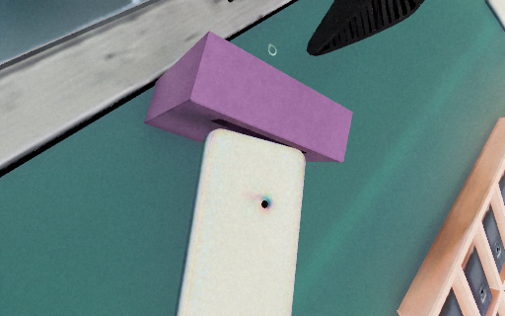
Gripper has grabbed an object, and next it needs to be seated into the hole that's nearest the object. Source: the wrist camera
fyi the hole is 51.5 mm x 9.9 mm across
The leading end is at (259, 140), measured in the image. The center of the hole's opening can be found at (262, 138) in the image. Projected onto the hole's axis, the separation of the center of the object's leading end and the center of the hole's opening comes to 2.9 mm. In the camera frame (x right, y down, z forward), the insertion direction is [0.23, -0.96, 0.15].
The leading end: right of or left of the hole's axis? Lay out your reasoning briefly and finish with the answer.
Leading end at (259, 140), hole at (262, 138)
Gap along the axis ≈ 2.9 mm
Pushed straight in, it lands at (261, 134)
Its miss has a component of 2.4 px left
Scale that way ≈ 2.16 px/mm
Offset = 2.4 / 2.16 = 1.1 mm
Answer: Left

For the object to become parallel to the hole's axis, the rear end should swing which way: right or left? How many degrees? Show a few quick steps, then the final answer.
Leading end at (259, 140)
50 mm back along its center line: (245, 256)
If it were straight, that would be at (232, 253)
The difference has a component of 12.5 px right
At about 2.39 px/mm, that's 12.5 / 2.39 = 5.2 mm
Its rear end leans asin(5.2 / 50) = 6° that way, so its leading end points left
Answer: 6° left

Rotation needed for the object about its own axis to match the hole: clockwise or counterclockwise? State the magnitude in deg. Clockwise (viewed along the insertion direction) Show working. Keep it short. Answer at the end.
Across its leading end, its midline runs from (212, 127) to (299, 151)
Matched to the hole, that would run from (214, 126) to (297, 151)
So it's rolled about 4° counterclockwise
Answer: 4° clockwise

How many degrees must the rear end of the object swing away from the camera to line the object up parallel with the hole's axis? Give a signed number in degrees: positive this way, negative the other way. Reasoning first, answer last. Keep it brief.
If it were straight, the object would be seen about 78° from end-on
It's seen about 76° from end-on
Its rear end leans 78 - 76 = 2° towards the camera, so its leading end points away from the camera
Answer: 2

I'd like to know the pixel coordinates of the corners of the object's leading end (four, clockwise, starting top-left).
(209, 129), (216, 125), (304, 150), (294, 152)

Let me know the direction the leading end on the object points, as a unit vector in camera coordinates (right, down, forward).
[0.13, -0.97, 0.18]

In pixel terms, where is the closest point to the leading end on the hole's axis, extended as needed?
(261, 144)
